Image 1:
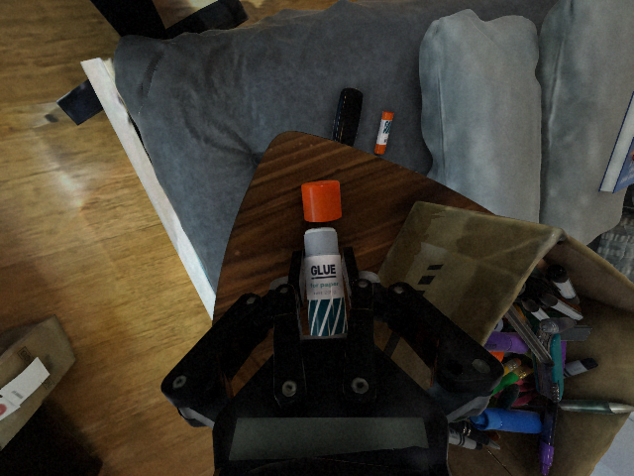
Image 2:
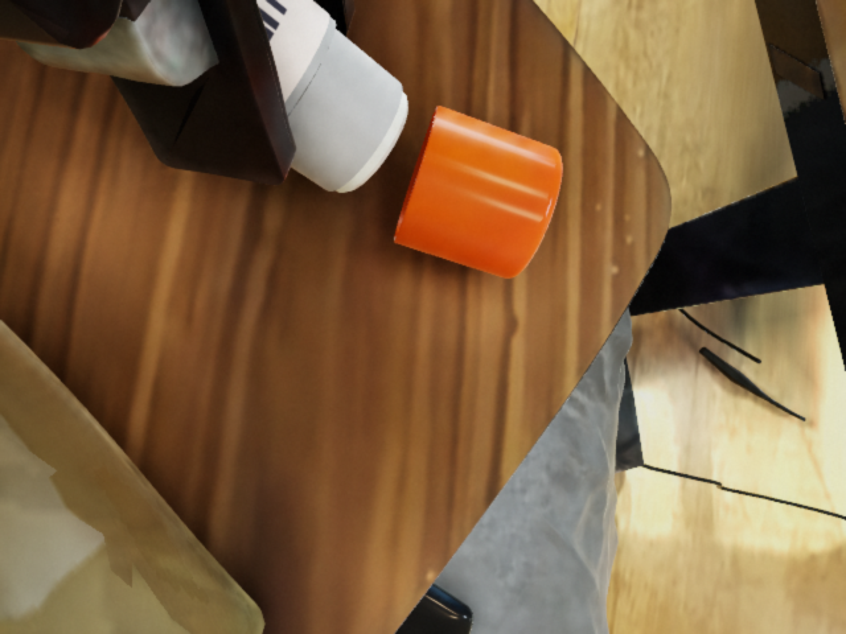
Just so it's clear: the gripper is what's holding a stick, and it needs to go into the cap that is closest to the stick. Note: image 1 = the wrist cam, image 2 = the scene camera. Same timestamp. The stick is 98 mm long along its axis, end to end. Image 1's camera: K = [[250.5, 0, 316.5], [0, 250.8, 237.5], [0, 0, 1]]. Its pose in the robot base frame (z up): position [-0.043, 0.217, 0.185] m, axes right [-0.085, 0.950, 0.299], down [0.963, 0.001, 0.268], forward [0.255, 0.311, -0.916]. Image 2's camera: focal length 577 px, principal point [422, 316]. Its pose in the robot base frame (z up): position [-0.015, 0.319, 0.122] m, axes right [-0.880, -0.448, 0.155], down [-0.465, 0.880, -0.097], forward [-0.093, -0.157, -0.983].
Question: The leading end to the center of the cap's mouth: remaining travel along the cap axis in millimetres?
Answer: 9 mm
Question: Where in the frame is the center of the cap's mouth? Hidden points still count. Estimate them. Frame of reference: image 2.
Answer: [414, 175]
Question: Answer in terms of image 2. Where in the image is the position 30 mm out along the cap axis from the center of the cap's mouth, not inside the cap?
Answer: [263, 124]
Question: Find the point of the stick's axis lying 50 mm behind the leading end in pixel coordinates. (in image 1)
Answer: [326, 299]
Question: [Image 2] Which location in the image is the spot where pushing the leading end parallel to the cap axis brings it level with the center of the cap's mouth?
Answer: [418, 161]
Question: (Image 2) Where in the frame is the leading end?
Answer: [374, 146]
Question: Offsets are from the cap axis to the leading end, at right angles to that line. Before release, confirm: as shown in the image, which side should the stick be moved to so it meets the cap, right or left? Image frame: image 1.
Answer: Right
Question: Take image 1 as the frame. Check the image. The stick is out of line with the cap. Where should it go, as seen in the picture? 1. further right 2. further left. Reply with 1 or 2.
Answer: 1
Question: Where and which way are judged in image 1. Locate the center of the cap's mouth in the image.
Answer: [323, 217]
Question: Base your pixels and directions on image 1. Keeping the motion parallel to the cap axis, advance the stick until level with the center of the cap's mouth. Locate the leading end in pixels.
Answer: [318, 217]
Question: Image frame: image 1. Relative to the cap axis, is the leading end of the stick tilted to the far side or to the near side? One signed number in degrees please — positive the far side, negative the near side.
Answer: 26
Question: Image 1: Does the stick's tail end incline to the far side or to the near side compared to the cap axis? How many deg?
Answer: Near side, 26 degrees
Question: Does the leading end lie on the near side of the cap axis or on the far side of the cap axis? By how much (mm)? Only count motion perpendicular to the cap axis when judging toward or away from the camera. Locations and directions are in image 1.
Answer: Near side, 1 mm
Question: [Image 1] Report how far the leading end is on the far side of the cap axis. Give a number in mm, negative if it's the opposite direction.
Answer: -1
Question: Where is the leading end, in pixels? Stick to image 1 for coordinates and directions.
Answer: [320, 230]
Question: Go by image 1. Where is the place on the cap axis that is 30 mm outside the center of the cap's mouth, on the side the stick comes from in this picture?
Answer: [326, 255]
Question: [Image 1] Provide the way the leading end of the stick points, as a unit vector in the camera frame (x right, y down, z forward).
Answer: [-0.08, -0.99, 0.15]
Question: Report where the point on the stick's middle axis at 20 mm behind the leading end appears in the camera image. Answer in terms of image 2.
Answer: [284, 80]
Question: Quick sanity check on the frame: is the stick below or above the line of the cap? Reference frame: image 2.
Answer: Above
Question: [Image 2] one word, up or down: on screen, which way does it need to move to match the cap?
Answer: down
